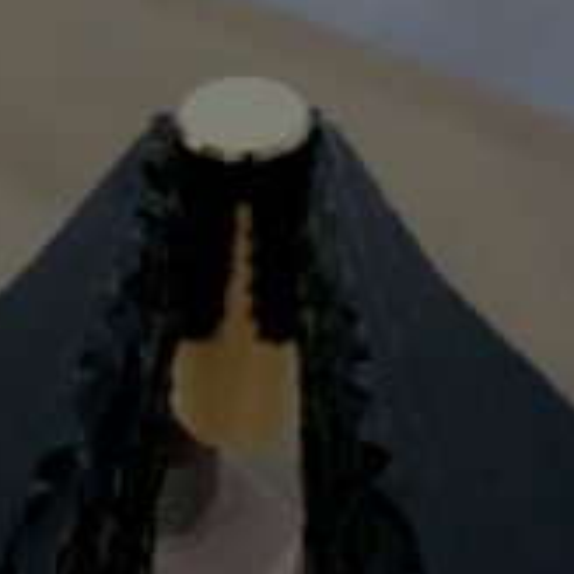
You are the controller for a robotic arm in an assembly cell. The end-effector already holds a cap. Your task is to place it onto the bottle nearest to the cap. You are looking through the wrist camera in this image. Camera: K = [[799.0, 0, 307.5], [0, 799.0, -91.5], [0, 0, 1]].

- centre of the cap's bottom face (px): [238, 384]
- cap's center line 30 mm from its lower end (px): [241, 185]
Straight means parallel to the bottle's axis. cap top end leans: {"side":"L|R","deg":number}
{"side":"L","deg":5}
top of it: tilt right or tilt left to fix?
right
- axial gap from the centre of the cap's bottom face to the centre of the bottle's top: 10 mm
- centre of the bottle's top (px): [179, 441]
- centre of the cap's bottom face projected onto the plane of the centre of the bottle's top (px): [229, 442]
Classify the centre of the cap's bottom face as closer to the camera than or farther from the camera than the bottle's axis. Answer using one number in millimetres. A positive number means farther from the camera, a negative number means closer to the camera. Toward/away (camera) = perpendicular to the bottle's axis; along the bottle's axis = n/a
+1
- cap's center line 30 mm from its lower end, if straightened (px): [266, 186]
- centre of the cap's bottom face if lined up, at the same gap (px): [186, 383]
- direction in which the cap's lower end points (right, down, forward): [-0.04, 0.93, 0.35]
